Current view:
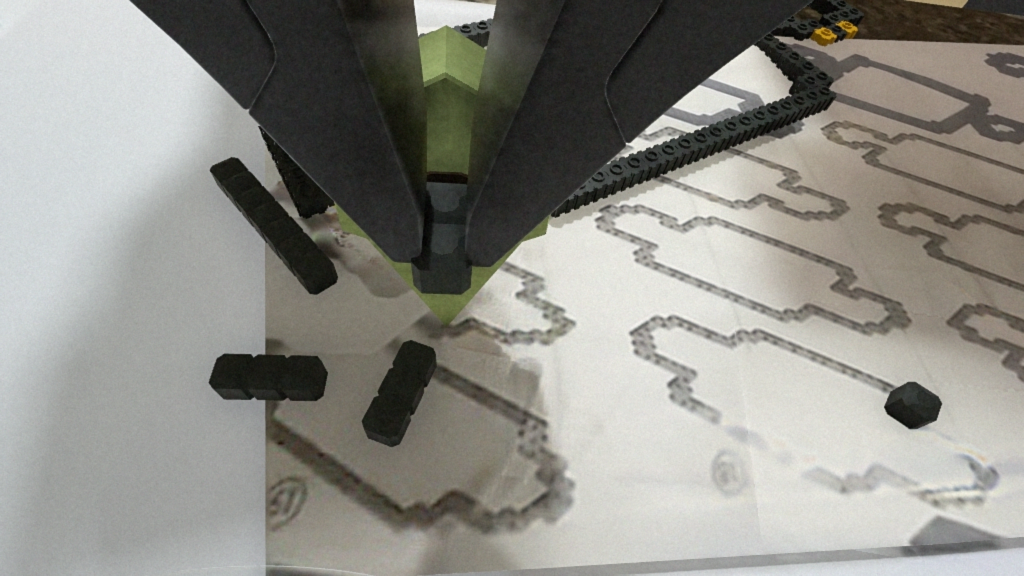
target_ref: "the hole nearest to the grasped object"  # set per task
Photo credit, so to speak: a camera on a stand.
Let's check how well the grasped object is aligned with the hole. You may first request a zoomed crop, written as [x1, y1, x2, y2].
[280, 30, 600, 350]
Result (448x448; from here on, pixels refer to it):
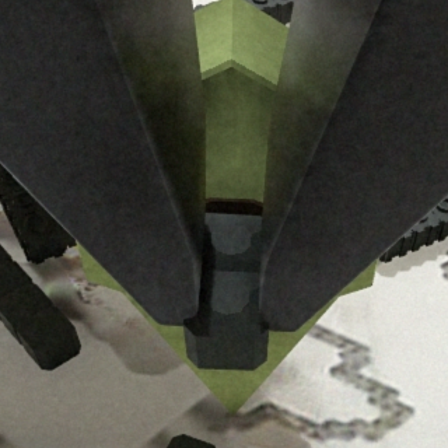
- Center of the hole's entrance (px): (232, 226)
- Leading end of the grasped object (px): (233, 231)
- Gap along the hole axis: 8 mm
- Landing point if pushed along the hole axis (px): (234, 182)
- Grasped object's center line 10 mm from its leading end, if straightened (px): (231, 301)
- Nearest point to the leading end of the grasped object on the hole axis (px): (231, 274)

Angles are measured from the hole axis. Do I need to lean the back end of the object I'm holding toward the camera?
Yes.

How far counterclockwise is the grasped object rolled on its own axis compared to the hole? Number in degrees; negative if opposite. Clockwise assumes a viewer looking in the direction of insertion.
0.0

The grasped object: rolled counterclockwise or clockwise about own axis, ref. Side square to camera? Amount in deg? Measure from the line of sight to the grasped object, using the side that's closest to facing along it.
2.4° counterclockwise

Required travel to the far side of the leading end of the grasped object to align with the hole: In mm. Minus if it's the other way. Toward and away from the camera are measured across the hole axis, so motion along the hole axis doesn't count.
7

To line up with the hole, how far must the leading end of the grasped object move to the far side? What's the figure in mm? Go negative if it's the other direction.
7
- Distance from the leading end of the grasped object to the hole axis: 7 mm
